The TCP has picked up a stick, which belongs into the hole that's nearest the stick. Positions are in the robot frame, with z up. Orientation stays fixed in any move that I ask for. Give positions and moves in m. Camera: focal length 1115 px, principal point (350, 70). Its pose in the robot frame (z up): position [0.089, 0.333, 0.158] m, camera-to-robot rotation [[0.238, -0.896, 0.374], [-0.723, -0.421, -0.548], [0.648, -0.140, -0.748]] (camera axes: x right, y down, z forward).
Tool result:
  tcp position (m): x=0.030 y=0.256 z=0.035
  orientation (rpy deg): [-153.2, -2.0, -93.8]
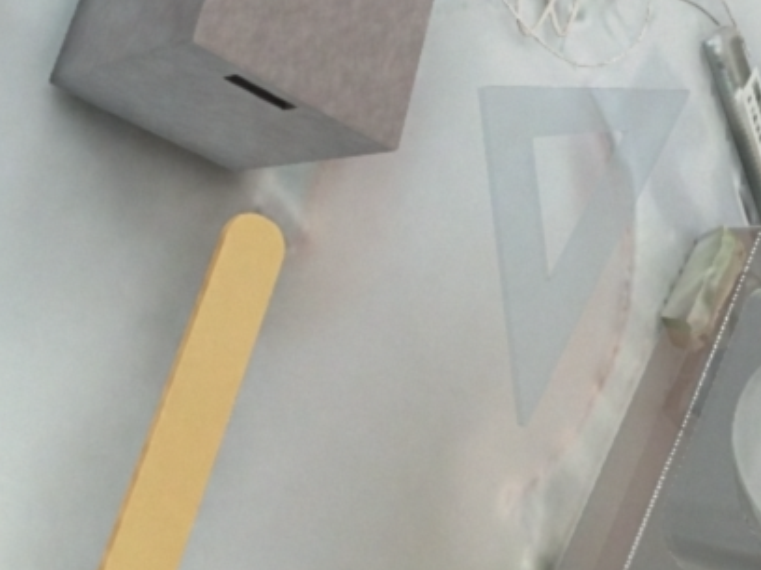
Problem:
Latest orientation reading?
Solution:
[-153.2, -2.0, -93.8]
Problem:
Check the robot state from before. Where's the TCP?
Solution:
x=0.030 y=0.256 z=0.035
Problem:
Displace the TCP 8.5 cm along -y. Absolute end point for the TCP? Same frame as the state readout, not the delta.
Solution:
x=0.030 y=0.171 z=0.035
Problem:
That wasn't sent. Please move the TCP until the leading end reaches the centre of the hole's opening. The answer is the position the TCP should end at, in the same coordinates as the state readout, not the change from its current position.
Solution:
x=0.045 y=0.264 z=0.038
